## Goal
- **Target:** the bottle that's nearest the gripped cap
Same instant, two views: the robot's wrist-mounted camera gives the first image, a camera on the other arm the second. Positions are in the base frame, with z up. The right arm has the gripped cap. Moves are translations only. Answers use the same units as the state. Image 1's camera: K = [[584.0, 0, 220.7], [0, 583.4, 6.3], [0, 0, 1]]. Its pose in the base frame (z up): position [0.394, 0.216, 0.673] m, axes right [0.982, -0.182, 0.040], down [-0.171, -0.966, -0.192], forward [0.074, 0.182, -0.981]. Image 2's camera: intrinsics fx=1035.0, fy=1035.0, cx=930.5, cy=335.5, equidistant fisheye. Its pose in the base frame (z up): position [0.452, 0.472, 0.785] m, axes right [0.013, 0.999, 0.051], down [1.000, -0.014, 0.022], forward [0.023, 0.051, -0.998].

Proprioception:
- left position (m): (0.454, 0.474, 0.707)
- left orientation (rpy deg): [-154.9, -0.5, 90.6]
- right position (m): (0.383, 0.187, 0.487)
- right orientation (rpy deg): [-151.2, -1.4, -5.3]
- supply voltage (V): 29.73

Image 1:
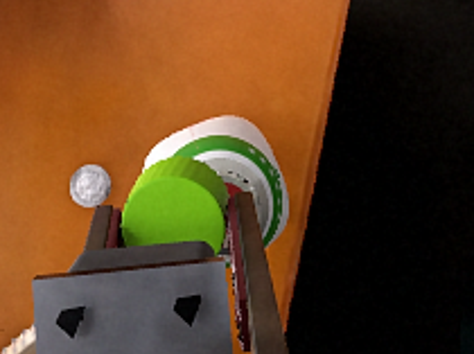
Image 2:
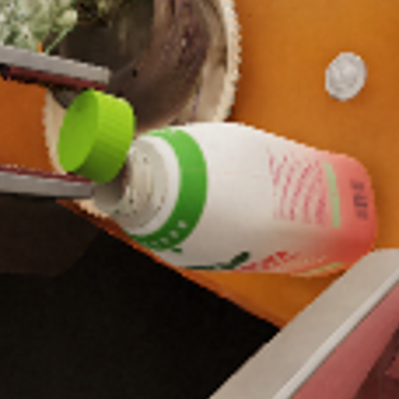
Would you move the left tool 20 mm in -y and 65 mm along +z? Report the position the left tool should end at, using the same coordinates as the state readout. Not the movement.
(0.454, 0.454, 0.772)
